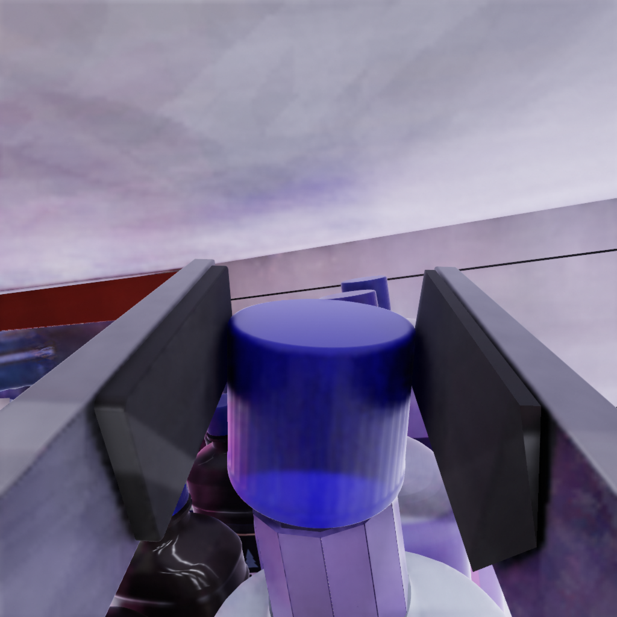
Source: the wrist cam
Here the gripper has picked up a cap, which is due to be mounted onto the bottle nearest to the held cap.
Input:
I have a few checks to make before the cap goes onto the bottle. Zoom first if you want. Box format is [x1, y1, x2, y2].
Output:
[160, 257, 520, 617]
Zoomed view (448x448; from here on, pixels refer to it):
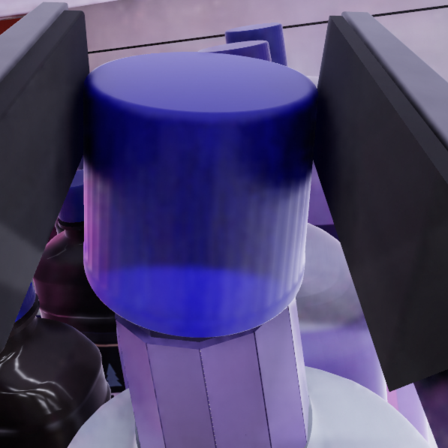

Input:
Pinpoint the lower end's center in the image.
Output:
(193, 248)

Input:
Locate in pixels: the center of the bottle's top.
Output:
(200, 279)

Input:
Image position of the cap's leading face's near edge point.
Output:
(205, 338)

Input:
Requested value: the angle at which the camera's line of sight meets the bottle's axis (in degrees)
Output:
56°

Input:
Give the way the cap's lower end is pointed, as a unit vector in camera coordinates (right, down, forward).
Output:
[-0.03, 0.97, 0.24]

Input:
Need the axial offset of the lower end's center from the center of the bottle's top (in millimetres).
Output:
6.2 mm

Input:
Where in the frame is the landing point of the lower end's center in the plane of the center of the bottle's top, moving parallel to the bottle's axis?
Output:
(198, 279)

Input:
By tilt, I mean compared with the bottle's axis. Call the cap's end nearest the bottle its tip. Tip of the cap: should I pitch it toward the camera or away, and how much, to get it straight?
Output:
Toward, 6°

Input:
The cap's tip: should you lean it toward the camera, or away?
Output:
toward

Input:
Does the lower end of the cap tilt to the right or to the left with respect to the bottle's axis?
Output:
Left

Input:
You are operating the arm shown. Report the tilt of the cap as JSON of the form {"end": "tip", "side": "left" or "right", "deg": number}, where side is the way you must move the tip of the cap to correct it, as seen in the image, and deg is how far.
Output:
{"end": "tip", "side": "right", "deg": 10}

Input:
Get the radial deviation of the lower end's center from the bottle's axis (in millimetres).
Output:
0.4 mm

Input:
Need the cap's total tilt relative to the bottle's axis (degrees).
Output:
12°
